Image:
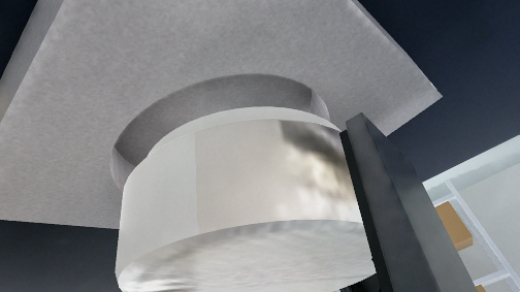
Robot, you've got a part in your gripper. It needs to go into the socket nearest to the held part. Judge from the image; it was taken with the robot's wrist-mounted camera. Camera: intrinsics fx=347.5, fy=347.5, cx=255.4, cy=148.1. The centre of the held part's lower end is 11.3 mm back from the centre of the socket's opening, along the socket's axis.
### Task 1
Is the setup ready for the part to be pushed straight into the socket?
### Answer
Not yet. Tilt the part's back end 10 degrees right, pivoting on its leading end. Shift the part 4.8 mm left and 4.2 mm away from the camera. Then push it straight in.
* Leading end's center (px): (249, 175)
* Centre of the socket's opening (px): (227, 158)
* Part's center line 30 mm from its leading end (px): (261, 276)
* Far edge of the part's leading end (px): (260, 216)
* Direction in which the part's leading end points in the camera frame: [-0.12, -0.81, 0.57]
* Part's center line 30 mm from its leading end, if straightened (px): (281, 272)
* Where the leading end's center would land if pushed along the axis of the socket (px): (239, 147)
